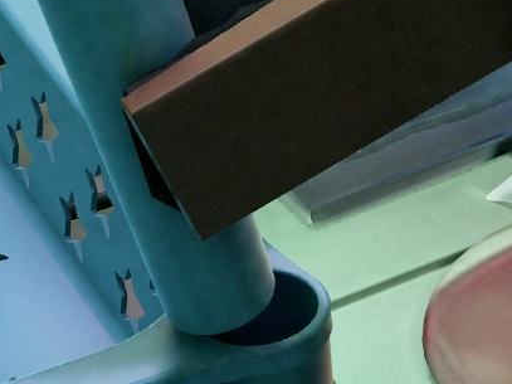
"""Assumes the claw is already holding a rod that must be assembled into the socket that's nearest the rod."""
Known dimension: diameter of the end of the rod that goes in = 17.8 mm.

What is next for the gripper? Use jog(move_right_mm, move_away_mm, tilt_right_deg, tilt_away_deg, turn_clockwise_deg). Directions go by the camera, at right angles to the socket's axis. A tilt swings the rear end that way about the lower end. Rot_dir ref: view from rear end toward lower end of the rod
jog(5.0, 1.1, 11, 3, 0)
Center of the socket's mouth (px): [255, 306]
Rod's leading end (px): [221, 299]
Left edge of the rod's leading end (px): [166, 314]
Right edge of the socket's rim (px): [318, 299]
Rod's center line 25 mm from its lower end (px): [176, 176]
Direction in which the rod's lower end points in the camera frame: [0.25, 0.76, 0.60]
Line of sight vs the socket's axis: 53 degrees
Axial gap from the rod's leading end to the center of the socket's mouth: 2.7 mm
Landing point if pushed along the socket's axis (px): [223, 314]
